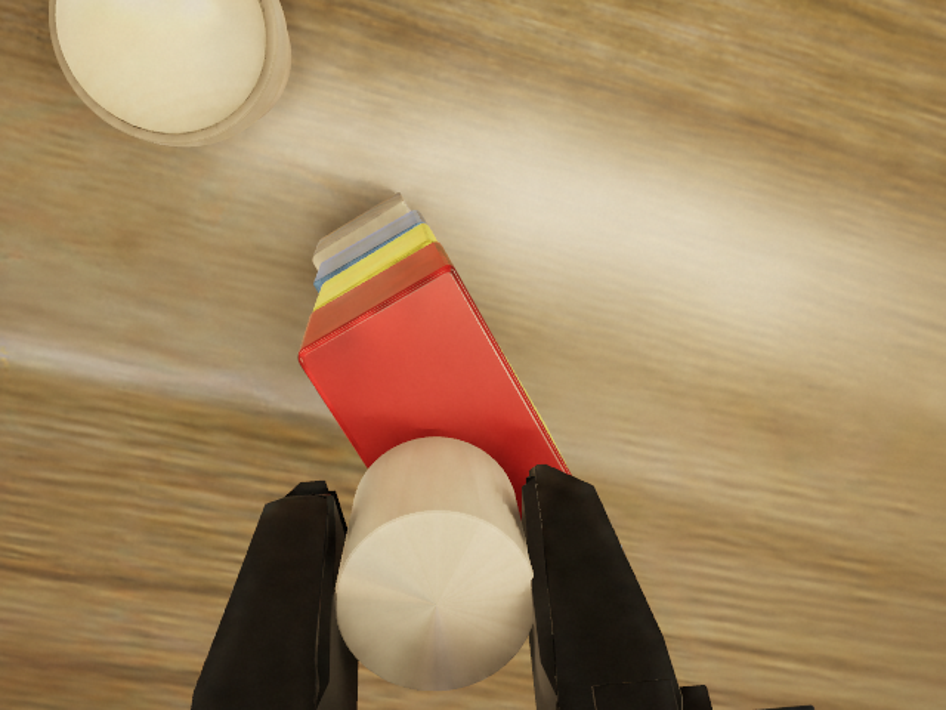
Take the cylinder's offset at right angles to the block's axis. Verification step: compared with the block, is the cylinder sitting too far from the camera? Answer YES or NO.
YES
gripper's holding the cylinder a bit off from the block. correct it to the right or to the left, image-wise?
to the right
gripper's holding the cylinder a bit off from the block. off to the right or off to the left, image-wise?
to the left
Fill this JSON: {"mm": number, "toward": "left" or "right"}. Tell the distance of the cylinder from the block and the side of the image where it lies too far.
{"mm": 6, "toward": "left"}
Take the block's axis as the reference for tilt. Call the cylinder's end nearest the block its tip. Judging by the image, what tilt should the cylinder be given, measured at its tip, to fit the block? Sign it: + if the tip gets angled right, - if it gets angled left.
-3°
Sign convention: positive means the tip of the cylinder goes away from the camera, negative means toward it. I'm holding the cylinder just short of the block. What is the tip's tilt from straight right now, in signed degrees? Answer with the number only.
2
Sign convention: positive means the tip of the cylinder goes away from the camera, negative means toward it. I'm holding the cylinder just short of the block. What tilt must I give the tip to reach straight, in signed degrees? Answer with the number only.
-2
